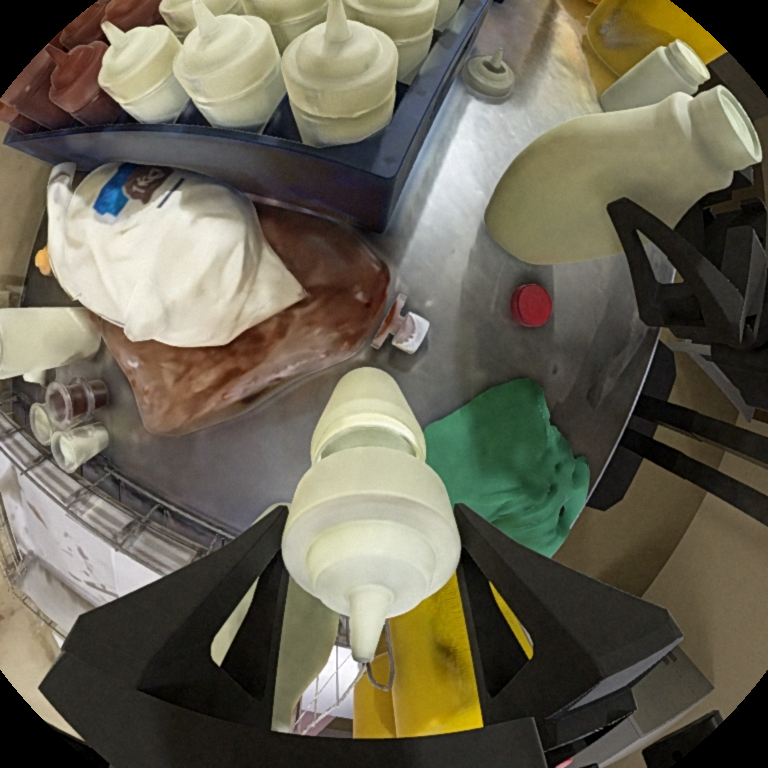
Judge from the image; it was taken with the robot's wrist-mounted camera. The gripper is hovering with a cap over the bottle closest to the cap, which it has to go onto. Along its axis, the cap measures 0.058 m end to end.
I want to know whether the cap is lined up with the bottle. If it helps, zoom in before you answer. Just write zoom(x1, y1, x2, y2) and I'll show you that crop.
zoom(110, 358, 520, 768)
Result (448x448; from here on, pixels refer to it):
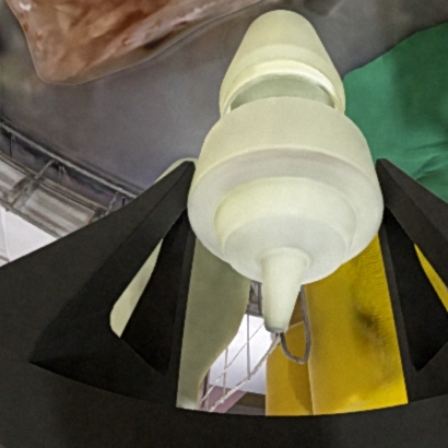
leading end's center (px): (285,170)
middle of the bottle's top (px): (282,132)
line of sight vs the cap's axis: 39.7°
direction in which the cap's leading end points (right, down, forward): [-0.03, -0.30, 0.95]
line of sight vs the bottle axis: 26.5°
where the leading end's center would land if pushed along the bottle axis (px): (284,132)
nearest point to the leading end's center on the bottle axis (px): (284,169)
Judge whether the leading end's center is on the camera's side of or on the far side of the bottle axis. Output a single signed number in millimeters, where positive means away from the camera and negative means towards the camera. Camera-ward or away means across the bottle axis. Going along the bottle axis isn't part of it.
0.1
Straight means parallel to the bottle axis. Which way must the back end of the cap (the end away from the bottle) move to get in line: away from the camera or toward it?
Toward it
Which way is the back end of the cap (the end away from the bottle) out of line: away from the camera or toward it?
Away from the camera
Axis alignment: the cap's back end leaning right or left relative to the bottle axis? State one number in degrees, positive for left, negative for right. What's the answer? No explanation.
1.5
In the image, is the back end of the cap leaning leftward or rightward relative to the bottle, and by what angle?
Leftward, 1.5°
